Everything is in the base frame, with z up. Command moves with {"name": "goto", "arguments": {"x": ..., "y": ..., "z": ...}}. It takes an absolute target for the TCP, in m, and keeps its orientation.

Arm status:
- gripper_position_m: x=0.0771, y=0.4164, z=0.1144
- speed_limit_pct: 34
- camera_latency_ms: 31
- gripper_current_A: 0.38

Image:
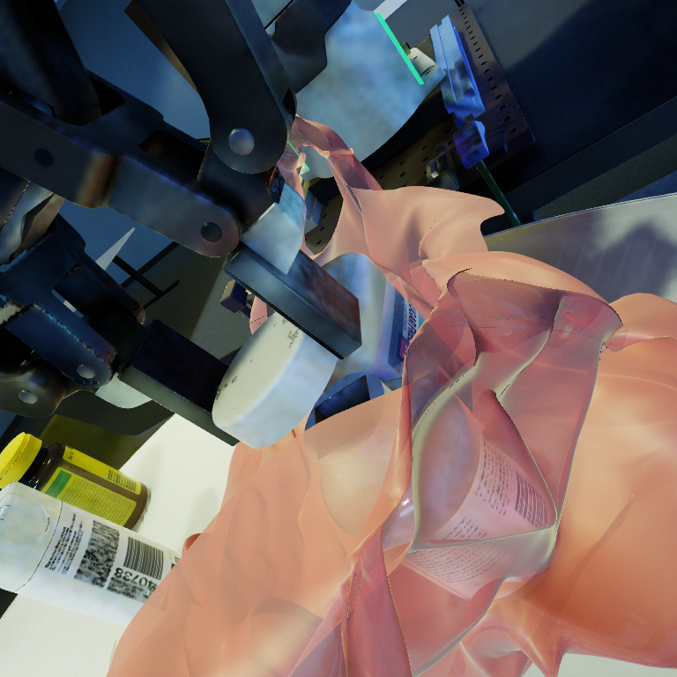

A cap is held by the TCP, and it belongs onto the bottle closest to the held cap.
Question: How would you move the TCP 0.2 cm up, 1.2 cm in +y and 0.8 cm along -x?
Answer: {"name": "goto", "arguments": {"x": 0.0691, "y": 0.4284, "z": 0.1164}}

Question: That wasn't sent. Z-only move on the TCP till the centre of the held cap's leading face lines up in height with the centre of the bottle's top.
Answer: {"name": "goto", "arguments": {"x": 0.0771, "y": 0.4164, "z": 0.0930}}
